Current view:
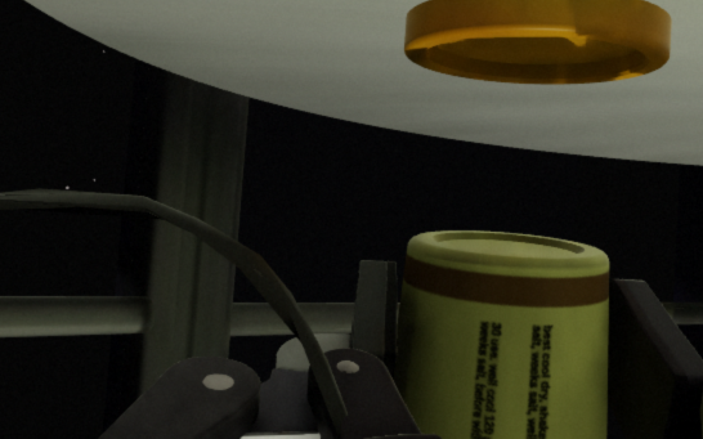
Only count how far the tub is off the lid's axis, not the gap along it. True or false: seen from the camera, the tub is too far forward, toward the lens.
True

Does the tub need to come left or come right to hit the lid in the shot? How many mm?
Right, 3 mm

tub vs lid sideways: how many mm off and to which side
3 mm, left

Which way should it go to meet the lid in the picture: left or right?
Right

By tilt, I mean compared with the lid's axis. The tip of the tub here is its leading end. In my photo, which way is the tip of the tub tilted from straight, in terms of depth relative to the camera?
Toward the camera

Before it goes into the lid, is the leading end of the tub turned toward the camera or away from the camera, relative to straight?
toward

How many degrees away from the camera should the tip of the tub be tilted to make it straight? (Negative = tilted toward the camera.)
7°
